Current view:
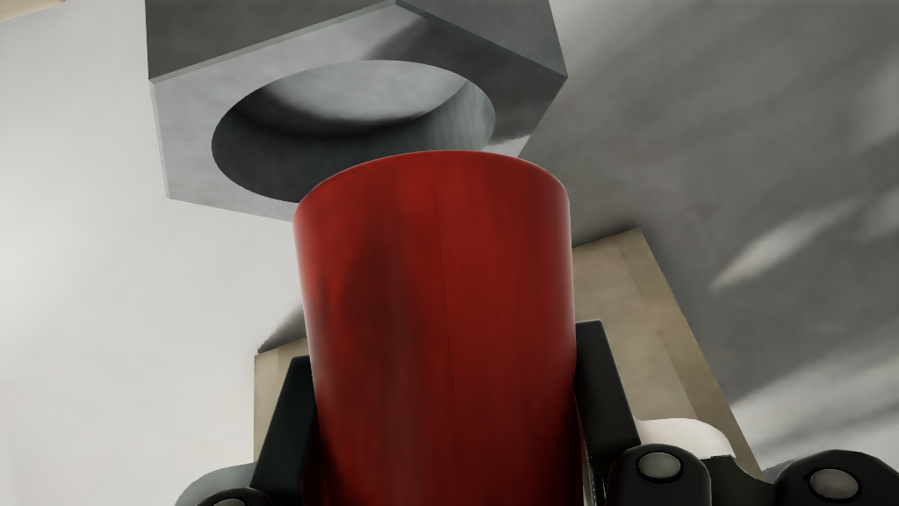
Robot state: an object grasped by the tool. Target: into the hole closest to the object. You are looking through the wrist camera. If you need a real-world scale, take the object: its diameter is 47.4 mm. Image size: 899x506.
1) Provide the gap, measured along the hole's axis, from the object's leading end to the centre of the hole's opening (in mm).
20 mm
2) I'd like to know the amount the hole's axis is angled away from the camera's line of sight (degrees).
61 deg
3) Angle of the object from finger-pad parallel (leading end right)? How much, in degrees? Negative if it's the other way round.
+1
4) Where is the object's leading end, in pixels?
x=431, y=211
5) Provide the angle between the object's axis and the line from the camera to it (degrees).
66 deg
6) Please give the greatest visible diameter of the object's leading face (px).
274 px
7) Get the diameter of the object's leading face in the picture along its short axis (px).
113 px
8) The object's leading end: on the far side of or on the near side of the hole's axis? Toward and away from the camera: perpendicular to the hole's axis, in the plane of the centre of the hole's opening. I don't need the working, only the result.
Near side
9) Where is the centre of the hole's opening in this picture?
x=357, y=143
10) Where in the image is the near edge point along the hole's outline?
x=338, y=63
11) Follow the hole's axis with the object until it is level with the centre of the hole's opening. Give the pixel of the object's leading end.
x=413, y=113
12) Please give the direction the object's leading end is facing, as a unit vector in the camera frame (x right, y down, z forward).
[-0.09, -0.93, 0.36]
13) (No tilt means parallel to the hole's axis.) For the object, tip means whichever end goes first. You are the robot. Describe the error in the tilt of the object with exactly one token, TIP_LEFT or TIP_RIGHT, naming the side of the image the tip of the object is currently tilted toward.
TIP_RIGHT
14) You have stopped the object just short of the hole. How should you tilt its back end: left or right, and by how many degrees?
Right, 4°
